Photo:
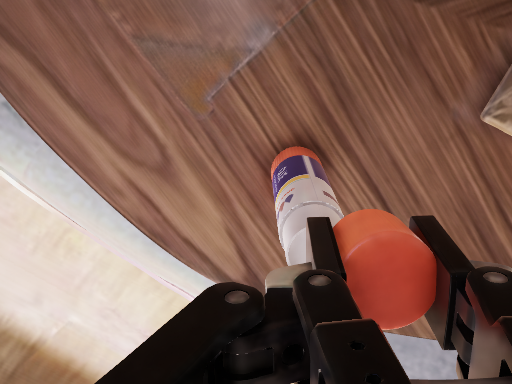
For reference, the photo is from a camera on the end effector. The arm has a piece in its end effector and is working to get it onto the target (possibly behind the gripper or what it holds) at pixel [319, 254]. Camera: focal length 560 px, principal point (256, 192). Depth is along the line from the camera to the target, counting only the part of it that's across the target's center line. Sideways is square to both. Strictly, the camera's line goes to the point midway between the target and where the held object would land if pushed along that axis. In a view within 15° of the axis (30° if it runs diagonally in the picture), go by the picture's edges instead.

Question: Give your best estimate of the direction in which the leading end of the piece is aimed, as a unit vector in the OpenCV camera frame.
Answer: [-0.01, -0.19, 0.98]

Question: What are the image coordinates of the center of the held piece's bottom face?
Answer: (368, 252)

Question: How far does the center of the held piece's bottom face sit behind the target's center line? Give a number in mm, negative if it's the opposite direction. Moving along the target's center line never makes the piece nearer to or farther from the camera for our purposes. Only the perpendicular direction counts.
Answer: -11

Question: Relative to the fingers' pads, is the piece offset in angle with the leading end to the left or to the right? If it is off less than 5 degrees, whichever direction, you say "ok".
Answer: ok

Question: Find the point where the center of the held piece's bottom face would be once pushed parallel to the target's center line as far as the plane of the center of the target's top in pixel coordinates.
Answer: (351, 214)

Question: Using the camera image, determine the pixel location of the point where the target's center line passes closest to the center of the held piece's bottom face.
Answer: (330, 298)

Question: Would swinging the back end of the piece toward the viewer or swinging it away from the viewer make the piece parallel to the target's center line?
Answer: Away

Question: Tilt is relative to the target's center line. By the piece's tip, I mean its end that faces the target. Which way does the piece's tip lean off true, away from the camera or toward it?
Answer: Away

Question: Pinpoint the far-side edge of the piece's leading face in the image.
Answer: (382, 292)

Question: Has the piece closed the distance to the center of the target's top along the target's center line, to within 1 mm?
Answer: No
